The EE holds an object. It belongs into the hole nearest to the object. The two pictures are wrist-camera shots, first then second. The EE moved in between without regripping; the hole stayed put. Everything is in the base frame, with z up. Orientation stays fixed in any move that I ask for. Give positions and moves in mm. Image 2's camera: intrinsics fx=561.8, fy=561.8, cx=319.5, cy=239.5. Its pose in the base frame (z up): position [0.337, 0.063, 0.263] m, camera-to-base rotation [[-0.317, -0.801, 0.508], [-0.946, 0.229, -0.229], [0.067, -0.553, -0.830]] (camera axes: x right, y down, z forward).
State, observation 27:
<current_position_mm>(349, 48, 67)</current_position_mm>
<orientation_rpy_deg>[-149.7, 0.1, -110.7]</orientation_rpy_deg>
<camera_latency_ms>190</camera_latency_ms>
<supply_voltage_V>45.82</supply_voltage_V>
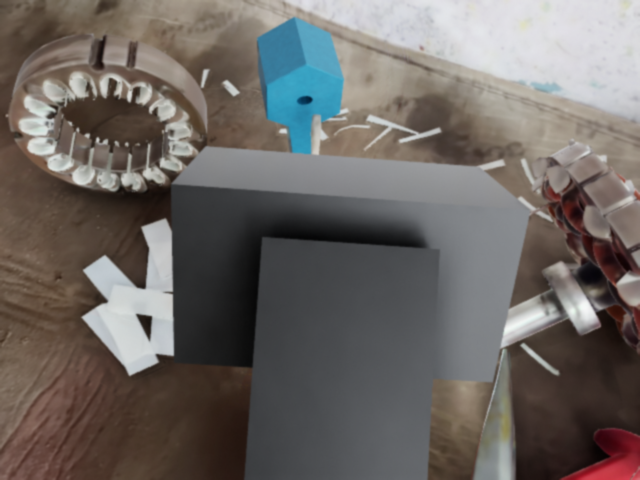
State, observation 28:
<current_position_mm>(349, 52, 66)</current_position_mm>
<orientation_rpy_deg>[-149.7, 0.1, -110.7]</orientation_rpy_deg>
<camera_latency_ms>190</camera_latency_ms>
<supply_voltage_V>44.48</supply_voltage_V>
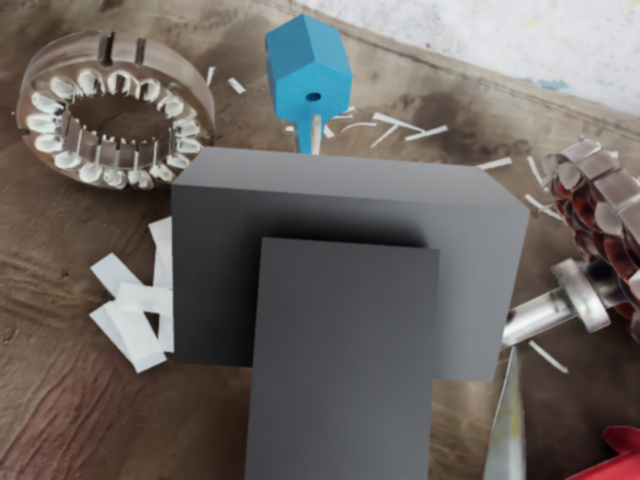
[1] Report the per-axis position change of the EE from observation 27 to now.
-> (0, 4, -1)
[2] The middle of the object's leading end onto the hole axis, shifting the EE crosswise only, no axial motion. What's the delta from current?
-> (0, 0, 2)
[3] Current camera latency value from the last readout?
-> 190 ms
